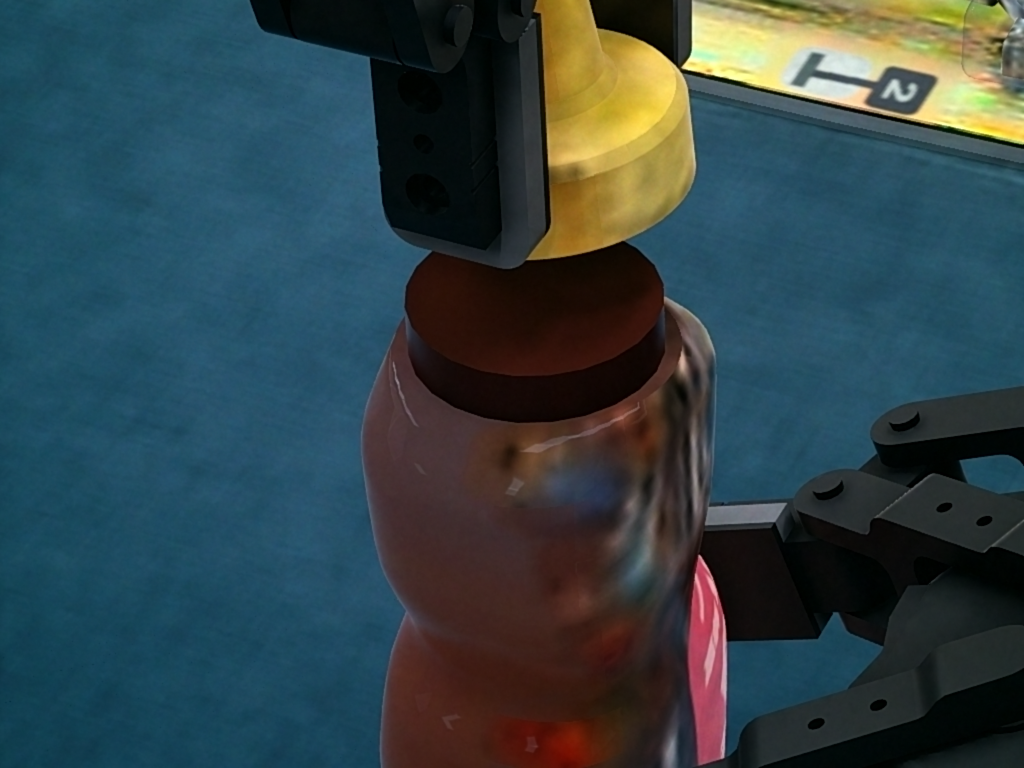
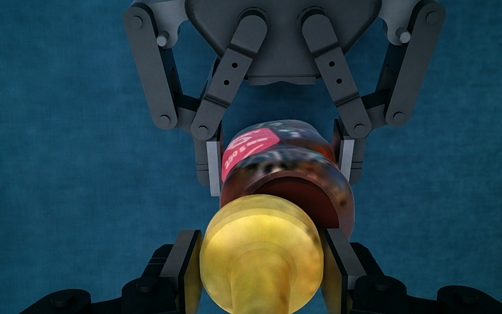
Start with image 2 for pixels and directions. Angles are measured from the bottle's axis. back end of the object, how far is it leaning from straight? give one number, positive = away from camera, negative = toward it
+4°
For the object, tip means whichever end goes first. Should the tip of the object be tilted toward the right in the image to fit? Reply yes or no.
no
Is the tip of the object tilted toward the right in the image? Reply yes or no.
yes
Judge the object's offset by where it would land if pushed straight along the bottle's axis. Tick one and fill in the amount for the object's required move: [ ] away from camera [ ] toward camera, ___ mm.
Toward camera, 1.3 mm
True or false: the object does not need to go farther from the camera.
True
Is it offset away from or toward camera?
Away
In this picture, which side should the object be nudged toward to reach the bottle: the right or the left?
It should be nudged toward the right.
